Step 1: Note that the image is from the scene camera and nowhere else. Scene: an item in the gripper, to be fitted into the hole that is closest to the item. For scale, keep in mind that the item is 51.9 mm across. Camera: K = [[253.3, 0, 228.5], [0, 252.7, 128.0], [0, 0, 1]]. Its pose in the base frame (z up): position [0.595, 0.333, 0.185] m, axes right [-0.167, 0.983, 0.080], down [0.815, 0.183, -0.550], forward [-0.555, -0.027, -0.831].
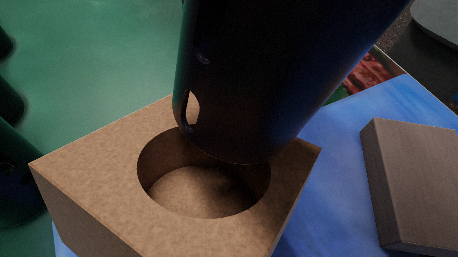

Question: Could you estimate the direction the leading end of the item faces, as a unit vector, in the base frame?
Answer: [0.07, -0.17, -0.98]
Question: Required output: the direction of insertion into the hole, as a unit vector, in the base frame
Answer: [0.36, 0.00, -0.93]
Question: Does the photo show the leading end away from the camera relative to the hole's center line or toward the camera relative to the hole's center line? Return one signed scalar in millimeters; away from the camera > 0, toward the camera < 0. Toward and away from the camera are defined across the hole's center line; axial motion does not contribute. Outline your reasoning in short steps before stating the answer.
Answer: Leading end at [235, 109], hole at [206, 161]
Gap along the axis ≈ 16.4 mm
Pushed straight in, it lands at [230, 140]
Its miss has a component of 24.4 px away from the camera
Scale that way ≈ 1.51 px/mm
Offset = 24.4 / 1.51 = 16.2 mm
Answer: 16.2
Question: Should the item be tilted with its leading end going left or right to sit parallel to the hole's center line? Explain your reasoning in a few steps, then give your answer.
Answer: Leading end at [235, 109]
30 mm back along its center line: [260, 51]
If it were straight, that would be at [248, 36]
The difference has a component of 13.1 px right
At about 2.96 px/mm, that's 13.1 / 2.96 = 4.4 mm
Its tail end leans asin(4.4 / 30) = 8° that way, so its leading end points left
Answer: Right
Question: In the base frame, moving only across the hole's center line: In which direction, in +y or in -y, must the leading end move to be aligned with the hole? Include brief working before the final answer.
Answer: Move right ≈ -8.6 mm, along [-0.06, 1.00, -0.02]
Move away from the camera ≈ -16.1 mm, along [-0.93, -0.07, -0.36]
y: -8.6 × 1.0 + -16.1 × -0.07 = -7.5 mm
Answer: -y
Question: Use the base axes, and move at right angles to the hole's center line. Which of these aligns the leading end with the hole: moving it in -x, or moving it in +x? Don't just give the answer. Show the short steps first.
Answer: Move right ≈ -8.6 mm, along [-0.06, 1.00, -0.02]
Move away from the camera ≈ -16.1 mm, along [-0.93, -0.07, -0.36]
x: -8.6 × -0.06 + -16.1 × -0.93 = 15.5 mm
Answer: +x
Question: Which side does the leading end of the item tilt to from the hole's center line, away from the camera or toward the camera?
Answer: Away
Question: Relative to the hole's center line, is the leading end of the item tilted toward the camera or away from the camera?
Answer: Away
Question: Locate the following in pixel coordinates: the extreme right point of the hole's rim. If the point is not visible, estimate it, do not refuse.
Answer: [270, 170]
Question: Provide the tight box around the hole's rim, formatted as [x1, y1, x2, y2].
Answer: [136, 123, 270, 218]
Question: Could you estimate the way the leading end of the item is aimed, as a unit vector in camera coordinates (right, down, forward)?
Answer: [-0.25, 0.57, 0.78]
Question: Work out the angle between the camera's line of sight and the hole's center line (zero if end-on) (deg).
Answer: 47
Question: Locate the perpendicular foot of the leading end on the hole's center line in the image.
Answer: [210, 128]
